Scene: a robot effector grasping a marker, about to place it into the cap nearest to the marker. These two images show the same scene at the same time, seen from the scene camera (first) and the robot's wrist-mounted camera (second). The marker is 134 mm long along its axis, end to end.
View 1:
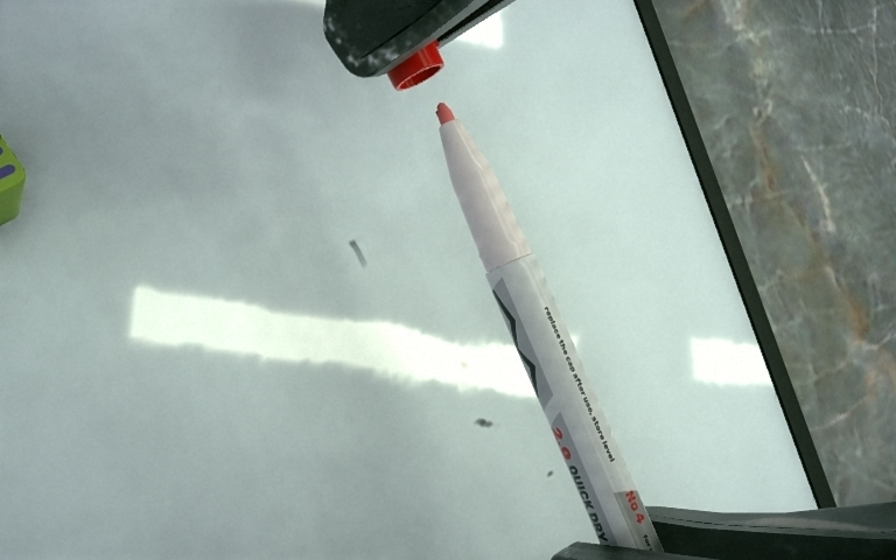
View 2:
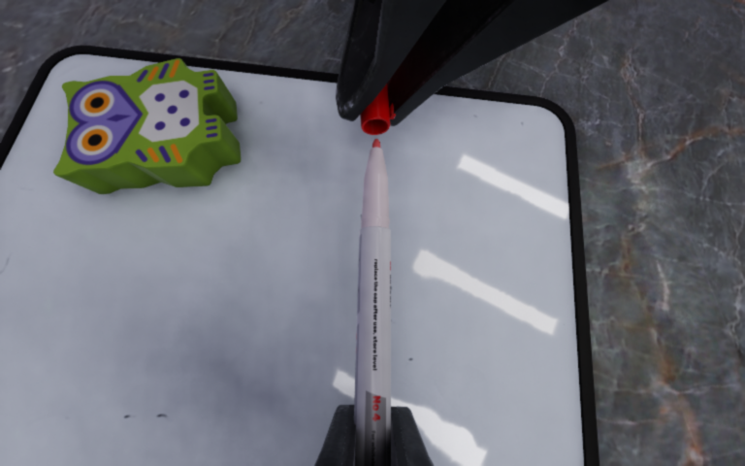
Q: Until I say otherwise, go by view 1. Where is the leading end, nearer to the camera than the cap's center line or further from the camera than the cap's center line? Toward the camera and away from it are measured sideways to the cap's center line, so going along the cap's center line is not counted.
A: Nearer

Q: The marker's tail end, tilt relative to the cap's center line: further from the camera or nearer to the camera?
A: Nearer

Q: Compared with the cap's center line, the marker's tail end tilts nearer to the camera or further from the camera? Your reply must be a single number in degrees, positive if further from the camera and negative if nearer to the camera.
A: -3

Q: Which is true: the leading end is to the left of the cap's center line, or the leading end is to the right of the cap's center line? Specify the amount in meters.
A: Right, 0.0011 m

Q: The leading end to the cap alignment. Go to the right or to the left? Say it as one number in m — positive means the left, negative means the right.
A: 0.0011

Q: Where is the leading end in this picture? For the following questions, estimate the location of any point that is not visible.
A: (439, 103)

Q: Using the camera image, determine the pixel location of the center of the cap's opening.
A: (420, 77)

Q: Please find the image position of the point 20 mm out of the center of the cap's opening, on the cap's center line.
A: (468, 171)

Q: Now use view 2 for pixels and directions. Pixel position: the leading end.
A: (376, 139)

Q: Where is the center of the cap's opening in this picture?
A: (375, 126)

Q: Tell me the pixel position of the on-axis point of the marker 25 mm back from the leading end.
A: (375, 207)

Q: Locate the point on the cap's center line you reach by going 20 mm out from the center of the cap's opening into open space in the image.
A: (379, 178)

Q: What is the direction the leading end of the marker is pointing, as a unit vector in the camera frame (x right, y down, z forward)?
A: [0.02, -0.97, 0.25]

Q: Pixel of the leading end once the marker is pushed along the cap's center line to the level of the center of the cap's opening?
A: (375, 123)

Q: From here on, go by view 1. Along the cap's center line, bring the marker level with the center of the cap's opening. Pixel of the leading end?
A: (424, 72)
